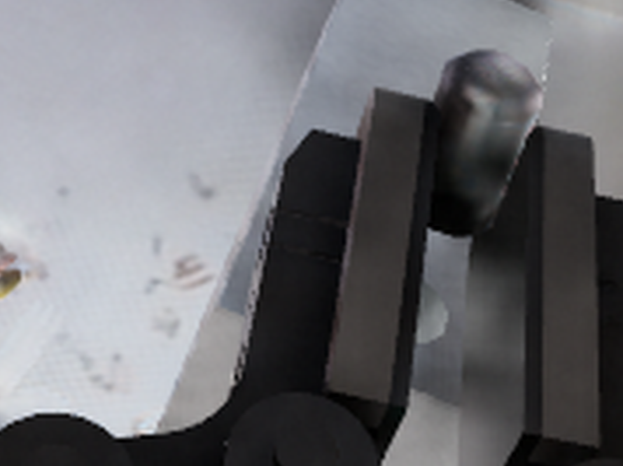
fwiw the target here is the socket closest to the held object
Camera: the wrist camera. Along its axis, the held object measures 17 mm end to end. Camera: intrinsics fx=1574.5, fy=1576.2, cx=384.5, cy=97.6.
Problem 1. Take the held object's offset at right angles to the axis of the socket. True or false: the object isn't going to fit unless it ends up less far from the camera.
False

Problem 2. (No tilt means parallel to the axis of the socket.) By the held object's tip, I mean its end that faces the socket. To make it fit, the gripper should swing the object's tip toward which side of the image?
Left

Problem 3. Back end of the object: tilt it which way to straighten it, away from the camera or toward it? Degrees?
Away from the camera, 6.3°

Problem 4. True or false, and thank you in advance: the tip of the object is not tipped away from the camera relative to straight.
False

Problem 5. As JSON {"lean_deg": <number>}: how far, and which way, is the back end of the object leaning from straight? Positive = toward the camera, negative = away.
{"lean_deg": 6.3}
